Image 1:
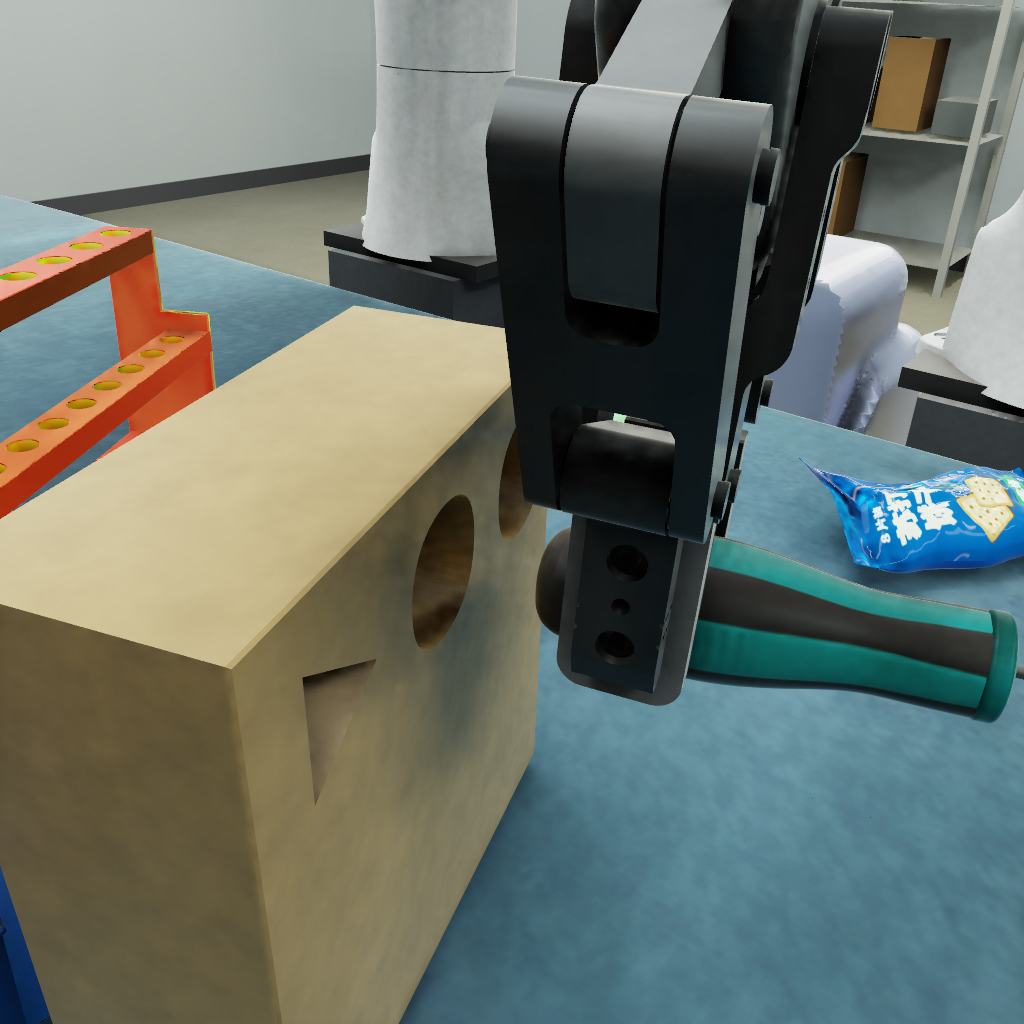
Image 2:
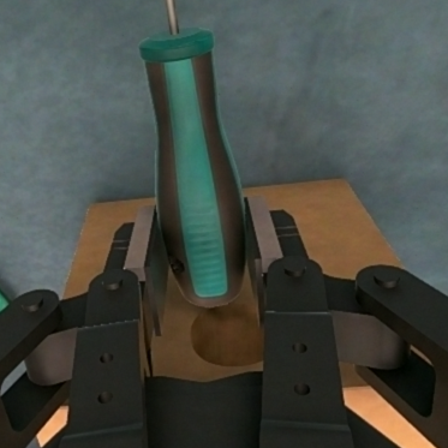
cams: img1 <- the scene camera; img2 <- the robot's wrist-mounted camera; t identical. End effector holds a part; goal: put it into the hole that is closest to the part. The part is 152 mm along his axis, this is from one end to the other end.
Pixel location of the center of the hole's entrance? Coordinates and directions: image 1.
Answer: (445, 572)
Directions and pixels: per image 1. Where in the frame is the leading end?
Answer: (543, 574)
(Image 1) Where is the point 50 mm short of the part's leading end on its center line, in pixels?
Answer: (815, 630)
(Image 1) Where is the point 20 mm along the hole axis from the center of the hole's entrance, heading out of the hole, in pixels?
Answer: (544, 595)
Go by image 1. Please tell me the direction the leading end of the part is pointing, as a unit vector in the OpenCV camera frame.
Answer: [-0.95, -0.18, 0.26]
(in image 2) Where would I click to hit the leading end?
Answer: (212, 293)
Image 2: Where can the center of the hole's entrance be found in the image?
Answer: (233, 333)
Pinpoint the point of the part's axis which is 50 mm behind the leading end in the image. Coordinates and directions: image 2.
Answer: (191, 149)
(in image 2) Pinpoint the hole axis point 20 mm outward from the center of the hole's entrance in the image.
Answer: (229, 285)
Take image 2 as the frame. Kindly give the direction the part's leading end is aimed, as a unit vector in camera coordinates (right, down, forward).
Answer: [0.17, 0.88, 0.45]
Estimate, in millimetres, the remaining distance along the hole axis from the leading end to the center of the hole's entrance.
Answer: 17.9 mm
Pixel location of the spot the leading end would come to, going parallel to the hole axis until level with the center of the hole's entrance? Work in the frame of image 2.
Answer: (217, 335)
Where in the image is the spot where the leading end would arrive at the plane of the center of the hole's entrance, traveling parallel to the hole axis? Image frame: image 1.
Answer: (456, 554)
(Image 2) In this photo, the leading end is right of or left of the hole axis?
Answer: left
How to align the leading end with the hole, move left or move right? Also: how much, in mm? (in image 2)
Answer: right, 5.6 mm
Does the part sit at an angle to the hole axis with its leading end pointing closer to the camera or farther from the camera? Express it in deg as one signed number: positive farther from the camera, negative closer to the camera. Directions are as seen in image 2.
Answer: 0
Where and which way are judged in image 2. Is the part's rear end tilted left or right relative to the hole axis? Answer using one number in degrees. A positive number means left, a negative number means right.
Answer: +2
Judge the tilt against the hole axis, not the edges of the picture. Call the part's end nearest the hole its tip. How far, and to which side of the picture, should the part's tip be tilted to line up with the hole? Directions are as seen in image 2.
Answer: 2° to the left
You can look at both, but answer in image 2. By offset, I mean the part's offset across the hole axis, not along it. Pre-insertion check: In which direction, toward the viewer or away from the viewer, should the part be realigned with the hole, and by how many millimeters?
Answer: Away from the viewer, 0.7 mm
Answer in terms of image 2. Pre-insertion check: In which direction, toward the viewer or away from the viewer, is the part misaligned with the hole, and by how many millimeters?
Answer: Toward the viewer, 0.7 mm
